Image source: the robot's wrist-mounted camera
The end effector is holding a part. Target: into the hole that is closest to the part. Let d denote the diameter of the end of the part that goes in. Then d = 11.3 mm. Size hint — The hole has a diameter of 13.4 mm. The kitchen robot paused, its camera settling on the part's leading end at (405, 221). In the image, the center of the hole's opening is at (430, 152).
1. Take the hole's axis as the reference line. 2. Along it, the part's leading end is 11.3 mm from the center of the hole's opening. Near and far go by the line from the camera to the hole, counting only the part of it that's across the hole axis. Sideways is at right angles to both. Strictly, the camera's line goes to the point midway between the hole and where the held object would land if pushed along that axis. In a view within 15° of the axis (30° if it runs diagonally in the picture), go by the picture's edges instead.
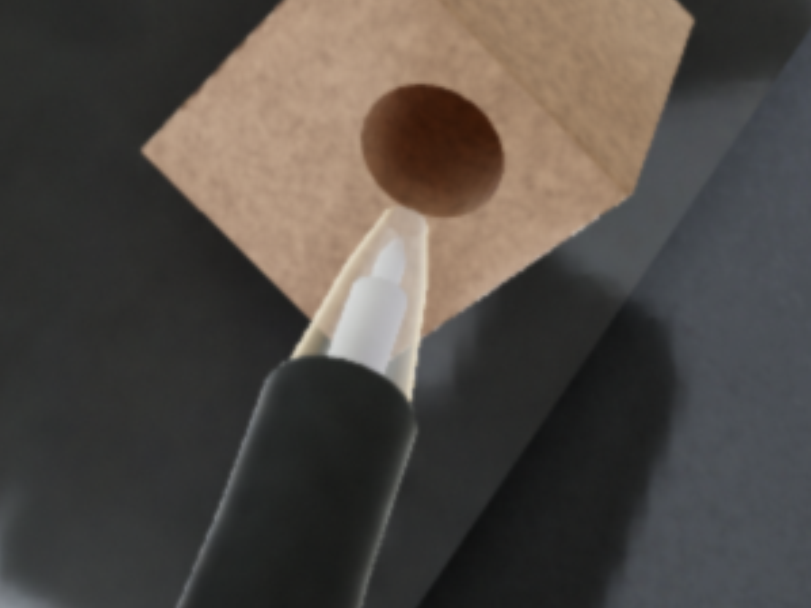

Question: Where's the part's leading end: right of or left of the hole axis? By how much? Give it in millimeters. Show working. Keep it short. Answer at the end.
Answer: Leading end at (405, 221), hole at (430, 152)
Gap along the axis ≈ 11.3 mm
Pushed straight in, it lands at (447, 156)
Its miss has a component of 16.0 px right
Scale that way ≈ 11.21 px/mm
Offset = 16.0 / 11.21 = 1.4 mm
Answer: Right, 1.4 mm
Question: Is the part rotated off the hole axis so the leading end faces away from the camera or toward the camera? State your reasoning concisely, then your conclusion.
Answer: If it were straight, the part would be seen about 37° from end-on
It's seen about 52° from end-on
Its back end leans 52 - 37 = 15° away from the camera, so its leading end points toward the camera
Answer: Toward
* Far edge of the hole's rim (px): (397, 203)
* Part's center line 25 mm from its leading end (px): (309, 498)
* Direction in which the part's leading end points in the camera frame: [0.29, -0.70, 0.66]
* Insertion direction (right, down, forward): [0.37, -0.45, 0.82]
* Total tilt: 18°
